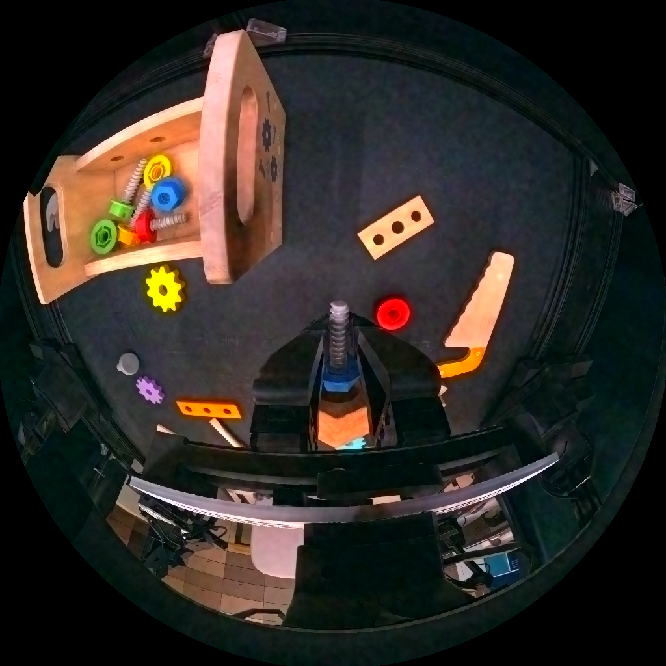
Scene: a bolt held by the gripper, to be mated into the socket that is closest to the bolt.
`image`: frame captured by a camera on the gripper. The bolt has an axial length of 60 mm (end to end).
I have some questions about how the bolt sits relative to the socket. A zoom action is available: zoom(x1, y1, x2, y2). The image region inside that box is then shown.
zoom(230, 260, 420, 450)
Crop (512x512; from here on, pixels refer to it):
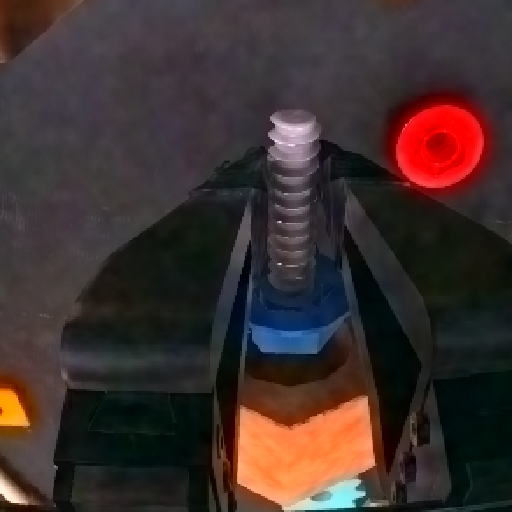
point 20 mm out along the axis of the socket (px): [290, 285]
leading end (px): [290, 323]
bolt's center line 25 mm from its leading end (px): [292, 248]
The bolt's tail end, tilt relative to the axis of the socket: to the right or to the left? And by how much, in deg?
0°
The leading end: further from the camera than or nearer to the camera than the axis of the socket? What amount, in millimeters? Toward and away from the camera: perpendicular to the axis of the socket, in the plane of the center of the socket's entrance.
nearer, 3 mm
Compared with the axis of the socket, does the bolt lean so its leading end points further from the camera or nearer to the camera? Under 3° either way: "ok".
ok
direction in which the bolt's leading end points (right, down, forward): [-0.01, 0.86, 0.51]
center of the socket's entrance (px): [290, 340]
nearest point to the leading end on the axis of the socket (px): [290, 316]
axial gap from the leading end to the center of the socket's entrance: 9 mm
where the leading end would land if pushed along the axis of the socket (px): [289, 347]
